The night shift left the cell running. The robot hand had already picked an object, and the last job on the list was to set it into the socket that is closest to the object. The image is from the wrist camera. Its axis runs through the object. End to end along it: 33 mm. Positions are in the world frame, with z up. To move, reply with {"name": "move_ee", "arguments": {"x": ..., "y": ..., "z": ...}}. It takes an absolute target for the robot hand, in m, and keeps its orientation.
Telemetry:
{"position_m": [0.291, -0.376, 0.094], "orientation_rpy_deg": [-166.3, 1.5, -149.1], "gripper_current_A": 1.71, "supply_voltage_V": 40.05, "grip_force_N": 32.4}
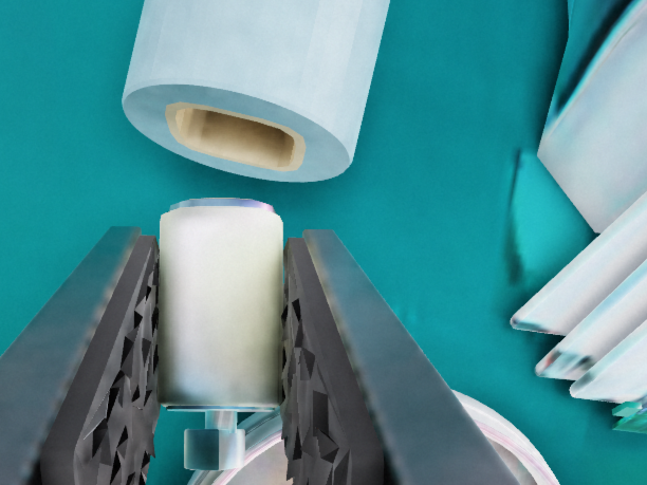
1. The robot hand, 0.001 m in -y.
{"name": "move_ee", "arguments": {"x": 0.291, "y": -0.377, "z": 0.094}}
